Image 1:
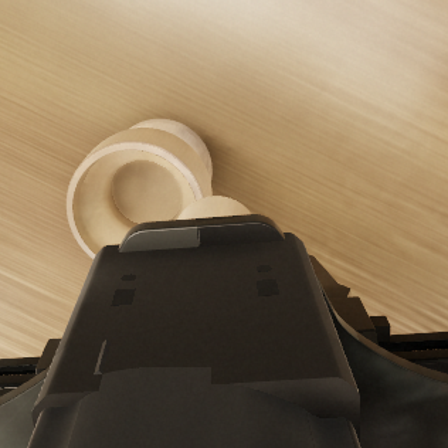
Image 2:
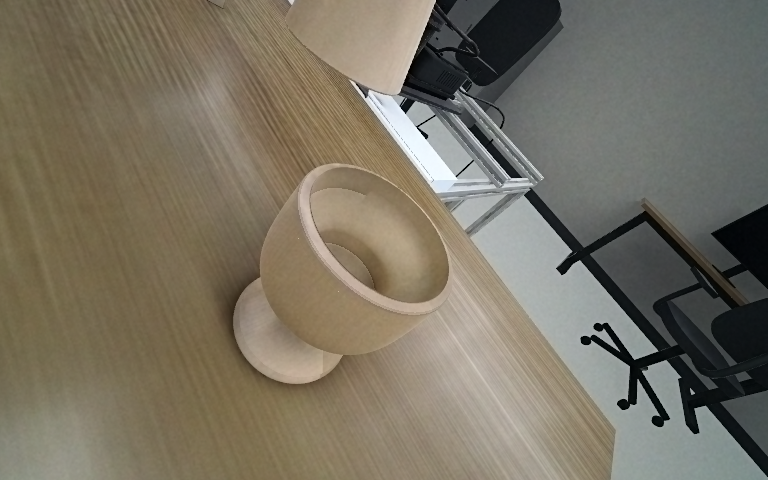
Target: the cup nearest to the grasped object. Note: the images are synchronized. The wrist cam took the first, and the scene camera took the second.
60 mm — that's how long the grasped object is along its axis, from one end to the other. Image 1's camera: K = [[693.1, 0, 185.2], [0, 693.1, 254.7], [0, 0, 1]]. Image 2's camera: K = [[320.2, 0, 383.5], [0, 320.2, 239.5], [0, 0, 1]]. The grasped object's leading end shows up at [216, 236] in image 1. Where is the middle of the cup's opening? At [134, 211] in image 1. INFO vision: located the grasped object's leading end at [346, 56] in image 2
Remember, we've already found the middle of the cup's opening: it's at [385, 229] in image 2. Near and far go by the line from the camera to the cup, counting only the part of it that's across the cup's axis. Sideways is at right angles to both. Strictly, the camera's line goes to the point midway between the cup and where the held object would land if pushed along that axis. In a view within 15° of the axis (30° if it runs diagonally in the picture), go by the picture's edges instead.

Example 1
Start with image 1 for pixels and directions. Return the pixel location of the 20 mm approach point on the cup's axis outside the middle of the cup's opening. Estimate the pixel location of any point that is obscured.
[122, 231]

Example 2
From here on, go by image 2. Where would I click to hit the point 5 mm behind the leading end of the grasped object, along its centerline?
[358, 31]

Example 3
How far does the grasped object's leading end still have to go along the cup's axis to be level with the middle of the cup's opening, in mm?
26.0 mm

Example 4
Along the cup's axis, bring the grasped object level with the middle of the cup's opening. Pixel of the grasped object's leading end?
[293, 153]

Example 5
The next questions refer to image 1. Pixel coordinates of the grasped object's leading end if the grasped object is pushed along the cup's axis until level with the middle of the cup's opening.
[222, 209]

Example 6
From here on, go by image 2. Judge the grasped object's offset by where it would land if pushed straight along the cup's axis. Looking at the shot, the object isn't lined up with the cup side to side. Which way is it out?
Left

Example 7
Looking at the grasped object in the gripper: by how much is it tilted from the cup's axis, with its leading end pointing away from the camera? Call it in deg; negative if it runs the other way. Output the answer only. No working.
-1

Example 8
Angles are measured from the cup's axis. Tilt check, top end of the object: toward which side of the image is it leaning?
Left

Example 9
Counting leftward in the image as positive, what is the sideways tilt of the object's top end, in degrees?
4°

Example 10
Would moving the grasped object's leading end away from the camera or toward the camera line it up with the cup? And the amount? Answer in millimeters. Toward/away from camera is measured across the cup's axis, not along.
2.4 mm toward

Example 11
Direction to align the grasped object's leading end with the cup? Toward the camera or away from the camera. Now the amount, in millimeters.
2.4 mm toward

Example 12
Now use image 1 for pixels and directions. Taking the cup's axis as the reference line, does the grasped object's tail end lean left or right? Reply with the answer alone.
Right
